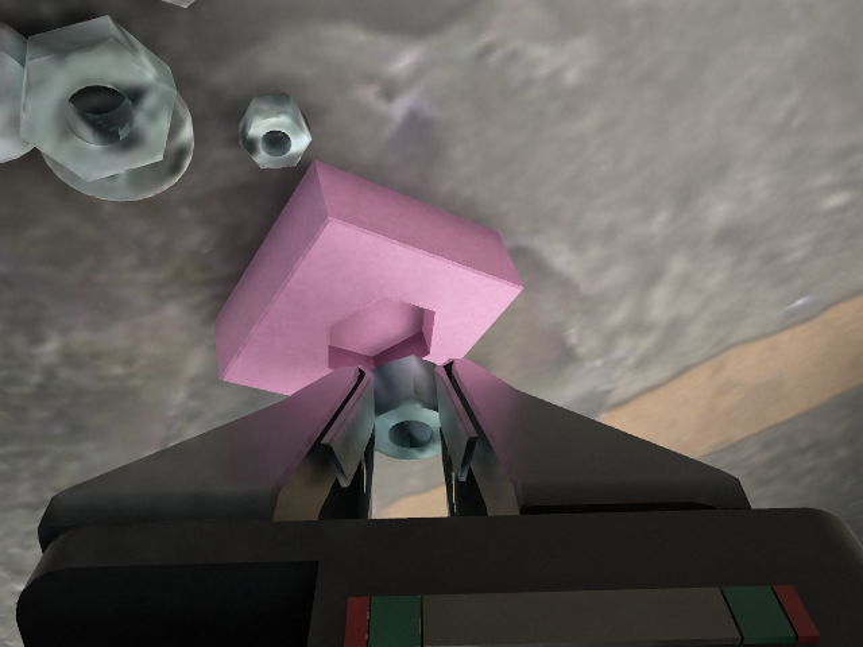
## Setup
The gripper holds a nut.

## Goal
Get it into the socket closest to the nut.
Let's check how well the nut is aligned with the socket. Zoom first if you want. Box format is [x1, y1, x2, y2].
[270, 190, 520, 440]
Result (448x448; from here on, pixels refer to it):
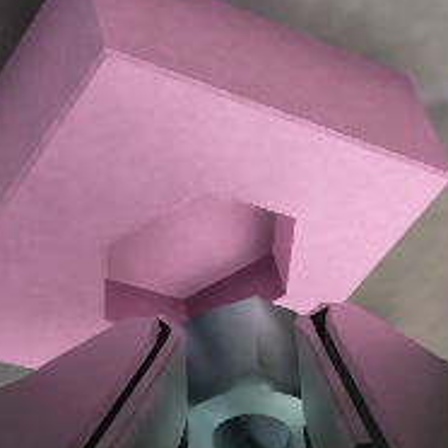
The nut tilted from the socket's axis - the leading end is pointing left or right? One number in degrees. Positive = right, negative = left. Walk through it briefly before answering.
Leading end at (249, 351)
10 mm back along its center line: (251, 430)
If it were straight, that would be at (272, 429)
The difference has a component of 20.0 px left
At about 10.32 px/mm, that's 20.0 / 10.32 = 1.9 mm
Its rear end leans asin(1.9 / 10) = 11° that way, so its leading end points right
So: 11
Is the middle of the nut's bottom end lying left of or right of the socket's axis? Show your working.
Leading end at (249, 351), socket at (198, 269)
Gap along the axis ≈ 11.8 mm
Pushed straight in, it lands at (225, 267)
Its miss has a component of 26.5 px right
Scale that way ≈ 9.41 px/mm
Offset = 26.5 / 9.41 = 2.8 mm
So: right
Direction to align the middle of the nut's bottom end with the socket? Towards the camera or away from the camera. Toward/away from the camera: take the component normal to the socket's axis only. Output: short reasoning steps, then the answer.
Leading end at (249, 351), socket at (198, 269)
Gap along the axis ≈ 11.8 mm
Pushed straight in, it lands at (225, 267)
Its miss has a component of 5.3 px away from the camera
Scale that way ≈ 6.3 px/mm
Offset = 5.3 / 6.3 = 0.8 mm
So: towards
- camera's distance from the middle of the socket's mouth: 16.2 cm
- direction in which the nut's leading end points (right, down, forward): [-0.04, -0.72, 0.70]
